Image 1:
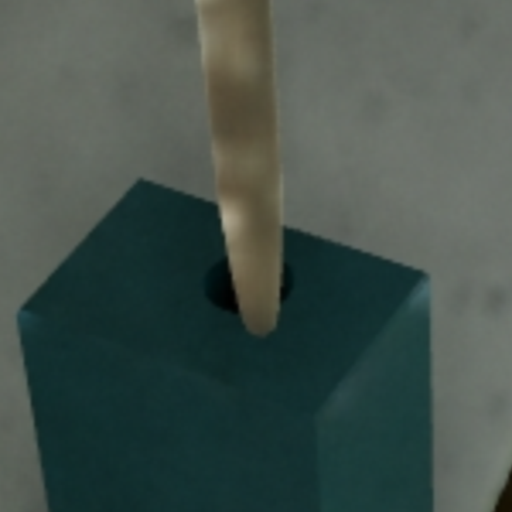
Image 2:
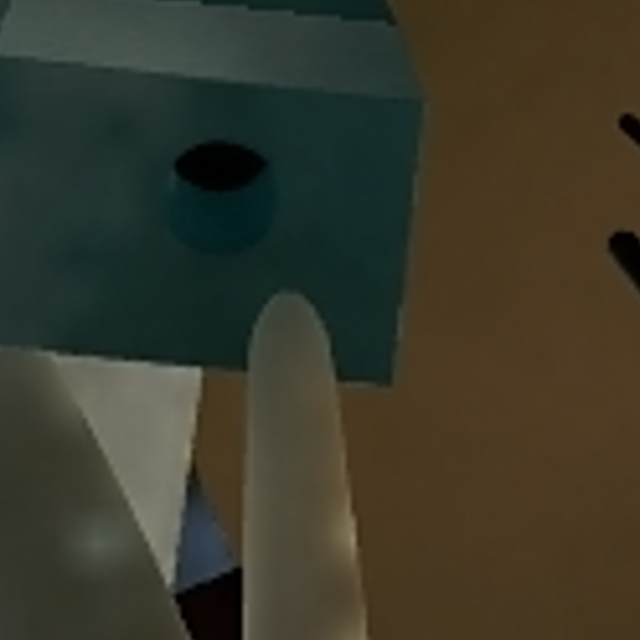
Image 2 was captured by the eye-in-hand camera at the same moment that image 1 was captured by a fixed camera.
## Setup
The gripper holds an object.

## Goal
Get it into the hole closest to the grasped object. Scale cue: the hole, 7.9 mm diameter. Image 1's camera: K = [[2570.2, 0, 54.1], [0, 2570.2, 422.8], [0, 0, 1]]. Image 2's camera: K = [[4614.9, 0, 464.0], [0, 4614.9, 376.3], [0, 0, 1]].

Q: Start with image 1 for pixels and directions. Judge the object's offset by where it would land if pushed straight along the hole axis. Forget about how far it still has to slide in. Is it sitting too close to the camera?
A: Yes
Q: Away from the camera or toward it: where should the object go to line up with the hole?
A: Away from it
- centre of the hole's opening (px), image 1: (248, 282)
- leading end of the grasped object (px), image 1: (261, 330)
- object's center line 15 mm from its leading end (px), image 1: (249, 191)
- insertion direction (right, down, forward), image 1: [0.11, 0.71, 0.70]
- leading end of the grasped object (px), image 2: (287, 309)
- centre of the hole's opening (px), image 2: (220, 199)
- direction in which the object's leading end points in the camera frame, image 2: [-0.05, -0.18, 0.98]
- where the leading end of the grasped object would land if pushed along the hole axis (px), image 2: (286, 303)
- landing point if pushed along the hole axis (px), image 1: (262, 349)
